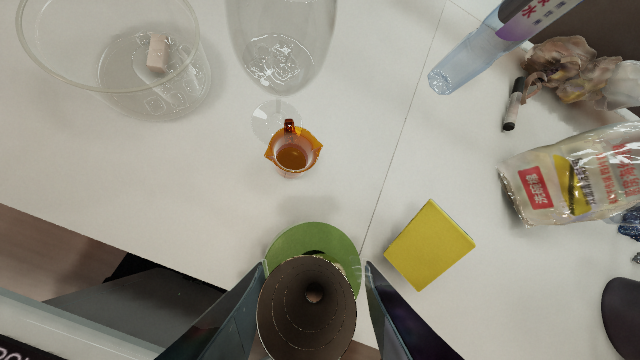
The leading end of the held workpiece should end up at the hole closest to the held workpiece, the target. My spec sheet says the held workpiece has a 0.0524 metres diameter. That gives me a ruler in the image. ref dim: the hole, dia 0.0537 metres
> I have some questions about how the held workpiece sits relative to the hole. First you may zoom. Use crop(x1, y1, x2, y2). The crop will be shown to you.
crop(220, 80, 500, 360)
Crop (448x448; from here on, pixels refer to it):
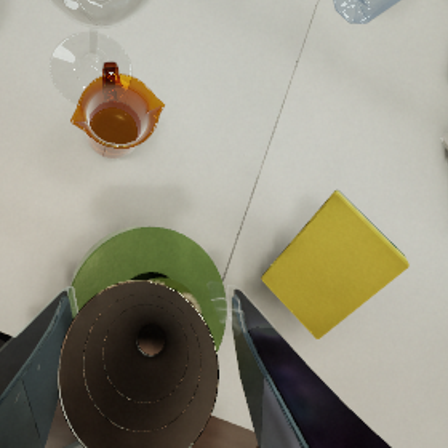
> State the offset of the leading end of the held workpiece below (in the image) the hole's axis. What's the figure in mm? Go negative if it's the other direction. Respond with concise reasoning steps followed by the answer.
Leading end at (161, 321), hole at (150, 311)
Gap along the axis ≈ 29.6 mm
Pushed straight in, it lands at (151, 309)
Its miss has a component of 1.6 px up in the image
Scale that way ≈ 1.49 px/mm
Offset = 1.6 / 1.49 = 1.1 mm
=> -1.1
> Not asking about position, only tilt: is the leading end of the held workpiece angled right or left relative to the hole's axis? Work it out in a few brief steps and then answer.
Leading end at (161, 321)
50 mm back along its center line: (155, 331)
If it were straight, that would be at (185, 353)
The difference has a component of 27.7 px left
At about 2.01 px/mm, that's 27.7 / 2.01 = 13.8 mm
Its rear end leans asin(13.8 / 50) = 16° that way, so its leading end points right
=> Right
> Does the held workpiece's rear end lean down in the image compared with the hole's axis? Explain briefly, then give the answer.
Leading end at (161, 321)
50 mm back along its center line: (155, 331)
If it were straight, that would be at (185, 353)
The difference has a component of 21.4 px up in the image
At about 2.25 px/mm, that's 21.4 / 2.25 = 9.5 mm
Its rear end leans asin(9.5 / 50) = 11° that way, so its leading end points down in the image
=> No
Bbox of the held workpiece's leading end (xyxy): [120, 277, 202, 370]
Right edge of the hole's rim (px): (186, 309)
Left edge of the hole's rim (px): (112, 313)
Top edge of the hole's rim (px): (150, 272)
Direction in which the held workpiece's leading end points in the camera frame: [0.06, 0.37, 0.93]
